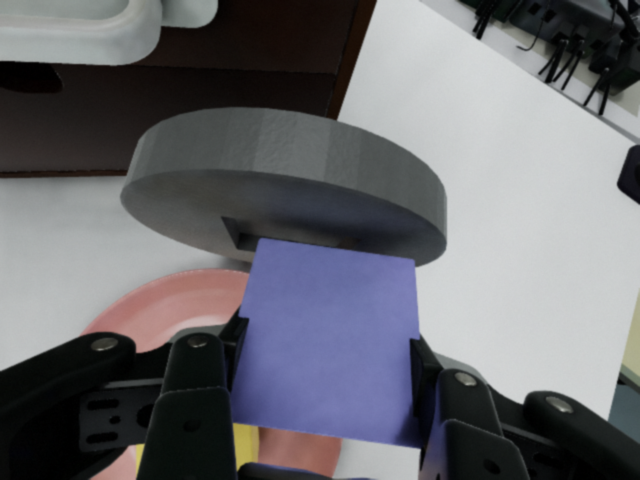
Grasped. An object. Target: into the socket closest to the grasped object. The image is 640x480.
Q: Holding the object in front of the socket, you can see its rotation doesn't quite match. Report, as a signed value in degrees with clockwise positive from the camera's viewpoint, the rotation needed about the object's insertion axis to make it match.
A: +7 degrees

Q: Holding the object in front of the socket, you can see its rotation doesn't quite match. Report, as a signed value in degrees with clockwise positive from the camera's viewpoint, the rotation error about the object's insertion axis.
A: -7 degrees

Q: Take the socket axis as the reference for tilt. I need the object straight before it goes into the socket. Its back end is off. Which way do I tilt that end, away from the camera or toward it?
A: Away from the camera.

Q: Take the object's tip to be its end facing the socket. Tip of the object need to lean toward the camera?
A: Yes

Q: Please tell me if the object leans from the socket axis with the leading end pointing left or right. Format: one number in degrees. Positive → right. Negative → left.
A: 1

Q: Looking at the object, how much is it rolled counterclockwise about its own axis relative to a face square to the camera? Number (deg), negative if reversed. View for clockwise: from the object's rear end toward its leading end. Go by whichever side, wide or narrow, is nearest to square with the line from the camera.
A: -4

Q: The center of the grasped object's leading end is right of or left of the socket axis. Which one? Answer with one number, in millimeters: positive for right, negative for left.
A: 21.4

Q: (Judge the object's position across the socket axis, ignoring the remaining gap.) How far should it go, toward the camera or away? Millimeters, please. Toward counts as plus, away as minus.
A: -14.0 mm

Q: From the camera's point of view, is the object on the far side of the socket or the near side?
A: The near side

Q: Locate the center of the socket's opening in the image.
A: (289, 245)

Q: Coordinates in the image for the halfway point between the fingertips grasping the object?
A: (324, 324)

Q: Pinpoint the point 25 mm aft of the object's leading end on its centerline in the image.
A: (322, 335)

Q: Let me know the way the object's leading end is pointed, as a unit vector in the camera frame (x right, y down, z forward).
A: [0.12, -0.83, 0.54]

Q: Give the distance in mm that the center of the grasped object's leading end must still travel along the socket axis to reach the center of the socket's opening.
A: 17.8 mm

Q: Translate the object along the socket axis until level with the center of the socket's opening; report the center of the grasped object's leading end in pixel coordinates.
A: (332, 243)
